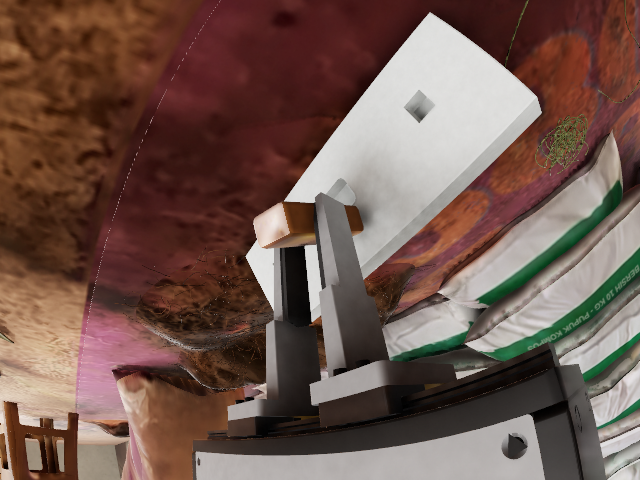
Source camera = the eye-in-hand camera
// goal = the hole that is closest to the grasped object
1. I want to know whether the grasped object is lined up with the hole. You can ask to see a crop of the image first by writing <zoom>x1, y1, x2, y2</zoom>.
<zoom>200, 110, 410, 320</zoom>
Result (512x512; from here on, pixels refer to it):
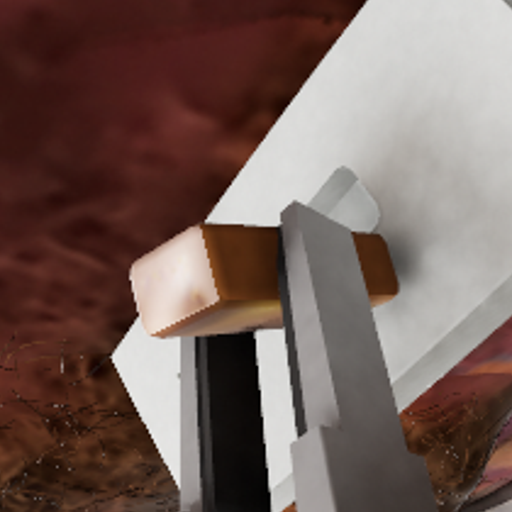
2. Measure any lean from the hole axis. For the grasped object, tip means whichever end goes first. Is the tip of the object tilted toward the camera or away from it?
away
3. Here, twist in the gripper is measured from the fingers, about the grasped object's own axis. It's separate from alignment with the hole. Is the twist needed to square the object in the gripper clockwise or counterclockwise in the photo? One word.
counterclockwise
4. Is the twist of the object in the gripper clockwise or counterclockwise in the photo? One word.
clockwise
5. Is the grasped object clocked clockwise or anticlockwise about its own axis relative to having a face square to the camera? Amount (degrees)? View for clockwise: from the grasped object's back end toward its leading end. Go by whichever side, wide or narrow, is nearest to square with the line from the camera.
Anticlockwise, 19 degrees
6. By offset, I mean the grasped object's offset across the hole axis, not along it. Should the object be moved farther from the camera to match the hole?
Yes
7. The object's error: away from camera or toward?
Toward the camera.
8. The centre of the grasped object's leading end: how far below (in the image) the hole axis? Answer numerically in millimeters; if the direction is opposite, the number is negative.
13
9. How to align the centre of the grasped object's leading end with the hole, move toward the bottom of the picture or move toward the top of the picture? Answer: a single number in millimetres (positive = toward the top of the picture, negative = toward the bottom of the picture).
13
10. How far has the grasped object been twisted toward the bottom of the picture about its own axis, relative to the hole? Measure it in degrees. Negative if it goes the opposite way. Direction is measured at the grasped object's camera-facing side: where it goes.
19
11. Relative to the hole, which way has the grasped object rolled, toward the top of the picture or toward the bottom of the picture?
Down
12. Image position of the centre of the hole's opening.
[333, 222]
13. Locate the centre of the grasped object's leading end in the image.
[359, 279]
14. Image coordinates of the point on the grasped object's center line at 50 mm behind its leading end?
[183, 282]
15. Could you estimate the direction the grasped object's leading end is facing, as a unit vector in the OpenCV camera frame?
[0.65, -0.05, 0.76]
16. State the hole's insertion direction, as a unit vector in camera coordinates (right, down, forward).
[0.68, -0.11, 0.73]
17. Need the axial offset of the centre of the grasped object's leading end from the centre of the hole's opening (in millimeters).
2 mm
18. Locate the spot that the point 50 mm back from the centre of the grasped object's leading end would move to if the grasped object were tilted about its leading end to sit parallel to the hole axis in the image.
[176, 302]
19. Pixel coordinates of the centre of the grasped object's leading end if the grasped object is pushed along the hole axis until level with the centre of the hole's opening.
[365, 278]
